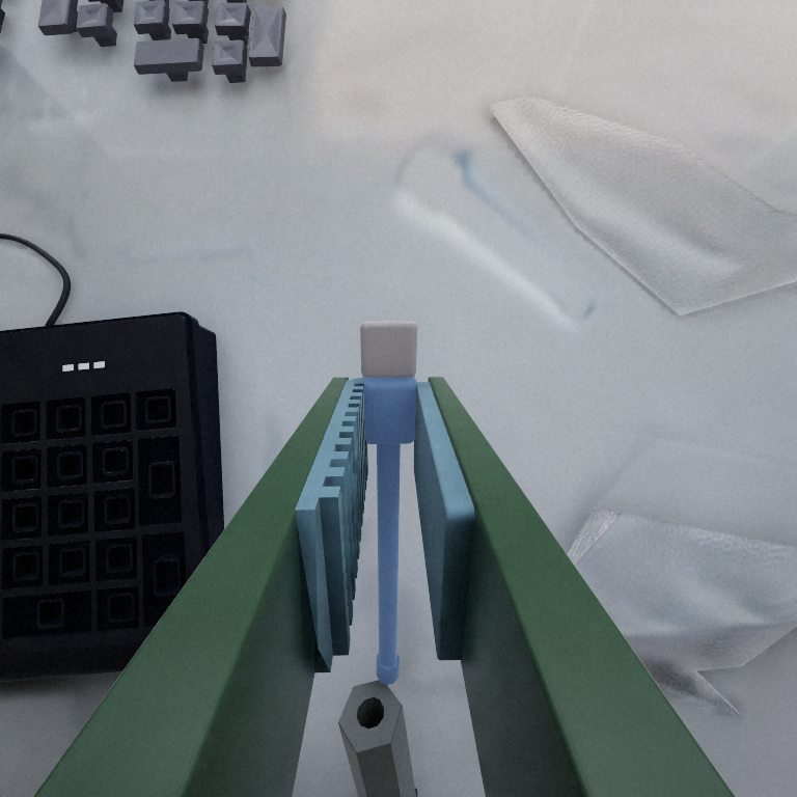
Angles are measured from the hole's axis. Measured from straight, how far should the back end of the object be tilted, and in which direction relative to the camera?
2°, away from the camera
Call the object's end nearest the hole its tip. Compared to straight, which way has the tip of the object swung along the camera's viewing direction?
Away from the camera
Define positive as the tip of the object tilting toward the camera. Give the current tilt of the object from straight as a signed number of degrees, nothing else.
-2
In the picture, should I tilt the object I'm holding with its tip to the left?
No
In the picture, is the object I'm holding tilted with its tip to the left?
Yes
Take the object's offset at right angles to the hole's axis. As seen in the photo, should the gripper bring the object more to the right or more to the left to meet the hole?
It should bring it more to the left.
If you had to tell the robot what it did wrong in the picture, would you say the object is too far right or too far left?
I'd say it's too far right.
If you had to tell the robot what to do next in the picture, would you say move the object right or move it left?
I'd say move it left.
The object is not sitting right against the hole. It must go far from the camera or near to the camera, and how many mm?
Near to the camera, by 8.0 mm.
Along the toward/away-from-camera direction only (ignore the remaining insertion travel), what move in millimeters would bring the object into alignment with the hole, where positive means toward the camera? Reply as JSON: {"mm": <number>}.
{"mm": 8.0}
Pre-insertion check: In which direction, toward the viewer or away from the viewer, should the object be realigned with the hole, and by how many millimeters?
Toward the viewer, 8.0 mm
